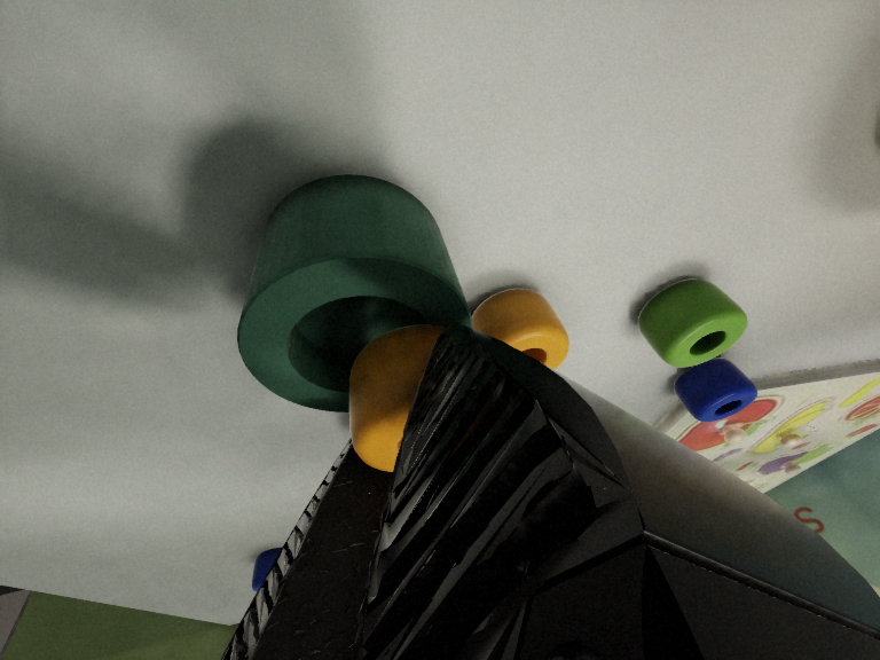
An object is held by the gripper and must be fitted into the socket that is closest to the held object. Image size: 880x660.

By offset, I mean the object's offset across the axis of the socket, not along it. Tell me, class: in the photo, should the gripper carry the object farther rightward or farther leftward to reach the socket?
It should carry it farther leftward.
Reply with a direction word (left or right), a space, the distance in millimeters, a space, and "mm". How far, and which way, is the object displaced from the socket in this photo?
right 10.1 mm
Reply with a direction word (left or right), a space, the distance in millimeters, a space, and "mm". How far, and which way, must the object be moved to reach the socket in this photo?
left 10.1 mm
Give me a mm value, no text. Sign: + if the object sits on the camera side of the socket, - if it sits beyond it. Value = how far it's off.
-6.2
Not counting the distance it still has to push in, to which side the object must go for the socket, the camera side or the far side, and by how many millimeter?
To the camera side, 6.2 mm.
